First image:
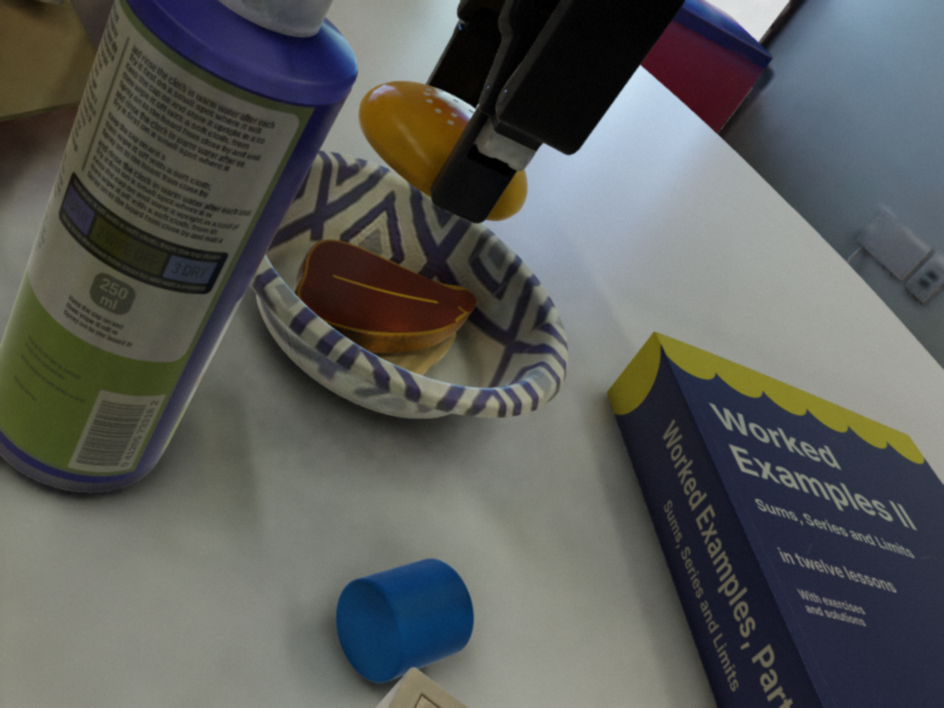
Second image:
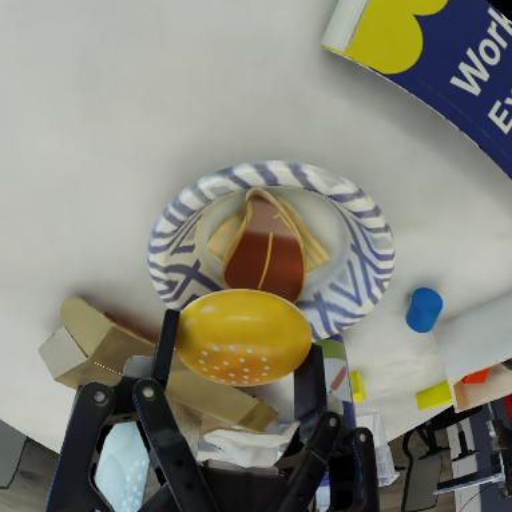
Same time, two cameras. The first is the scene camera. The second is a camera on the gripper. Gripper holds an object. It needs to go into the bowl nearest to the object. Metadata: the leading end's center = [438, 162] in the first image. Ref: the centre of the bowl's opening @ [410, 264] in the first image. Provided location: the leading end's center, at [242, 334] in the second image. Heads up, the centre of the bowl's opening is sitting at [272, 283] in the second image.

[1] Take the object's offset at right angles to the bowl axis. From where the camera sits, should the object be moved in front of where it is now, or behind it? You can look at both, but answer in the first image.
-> in front
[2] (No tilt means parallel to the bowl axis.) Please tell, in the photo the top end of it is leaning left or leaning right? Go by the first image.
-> right
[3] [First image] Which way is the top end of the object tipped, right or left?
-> It's tipped right.
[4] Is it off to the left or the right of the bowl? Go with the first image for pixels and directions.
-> left
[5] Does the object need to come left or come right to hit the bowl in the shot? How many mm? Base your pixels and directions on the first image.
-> Right, 11.3 mm
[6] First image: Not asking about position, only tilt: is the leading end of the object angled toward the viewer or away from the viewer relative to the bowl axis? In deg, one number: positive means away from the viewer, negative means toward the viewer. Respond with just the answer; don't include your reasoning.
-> -1
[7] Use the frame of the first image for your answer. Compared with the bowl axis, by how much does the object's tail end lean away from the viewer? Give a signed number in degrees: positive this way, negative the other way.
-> 1
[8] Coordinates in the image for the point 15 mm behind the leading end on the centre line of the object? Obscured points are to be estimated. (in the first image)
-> [458, 130]
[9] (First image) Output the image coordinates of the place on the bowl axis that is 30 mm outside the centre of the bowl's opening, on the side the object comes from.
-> [447, 204]
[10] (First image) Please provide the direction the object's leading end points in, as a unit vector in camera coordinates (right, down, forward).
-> [-0.53, 0.69, 0.49]
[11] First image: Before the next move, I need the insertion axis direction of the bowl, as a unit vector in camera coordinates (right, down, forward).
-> [-0.50, 0.70, 0.52]
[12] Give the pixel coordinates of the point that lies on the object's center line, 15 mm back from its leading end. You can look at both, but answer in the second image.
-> [241, 359]
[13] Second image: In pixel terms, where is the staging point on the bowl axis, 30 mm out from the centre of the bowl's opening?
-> [274, 323]
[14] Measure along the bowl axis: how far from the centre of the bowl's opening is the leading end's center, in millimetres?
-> 37.0 mm
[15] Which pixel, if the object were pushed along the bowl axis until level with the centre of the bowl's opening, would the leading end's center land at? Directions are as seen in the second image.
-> [243, 283]
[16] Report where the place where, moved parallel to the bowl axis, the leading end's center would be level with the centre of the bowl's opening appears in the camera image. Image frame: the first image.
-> [394, 236]
